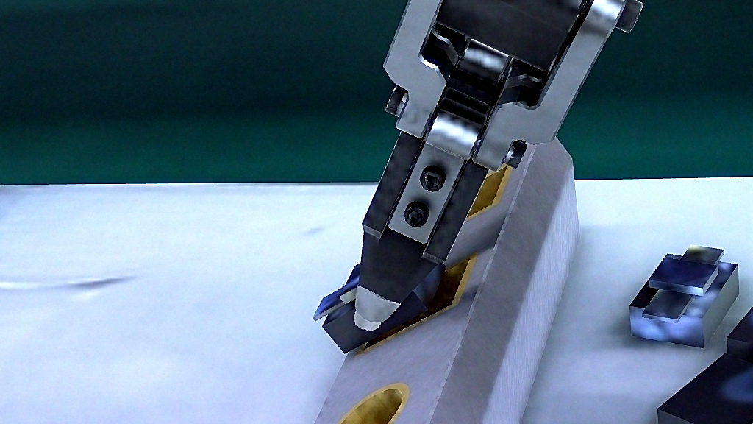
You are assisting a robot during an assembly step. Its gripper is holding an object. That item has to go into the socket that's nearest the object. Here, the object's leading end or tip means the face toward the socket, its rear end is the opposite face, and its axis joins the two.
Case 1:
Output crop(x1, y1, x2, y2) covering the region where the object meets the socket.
crop(260, 150, 510, 400)
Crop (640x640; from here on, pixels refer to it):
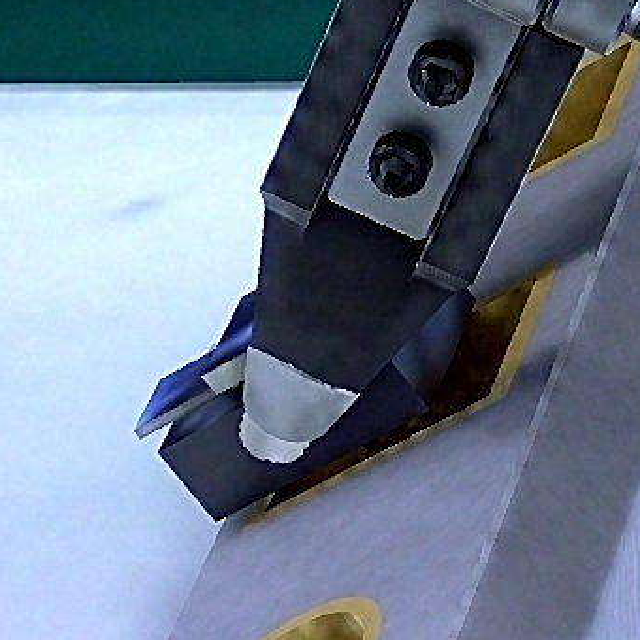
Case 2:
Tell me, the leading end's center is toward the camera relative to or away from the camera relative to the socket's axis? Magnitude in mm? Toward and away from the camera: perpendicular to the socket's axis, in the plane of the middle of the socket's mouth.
1.6 mm away
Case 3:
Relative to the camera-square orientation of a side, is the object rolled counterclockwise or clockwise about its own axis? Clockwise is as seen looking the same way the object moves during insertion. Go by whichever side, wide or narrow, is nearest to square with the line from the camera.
Clockwise
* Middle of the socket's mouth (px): [401, 394]
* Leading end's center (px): [346, 410]
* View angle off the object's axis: 72°
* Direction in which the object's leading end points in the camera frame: [0.60, 0.75, 0.26]
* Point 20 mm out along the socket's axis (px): [271, 235]
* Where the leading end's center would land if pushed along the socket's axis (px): [357, 423]
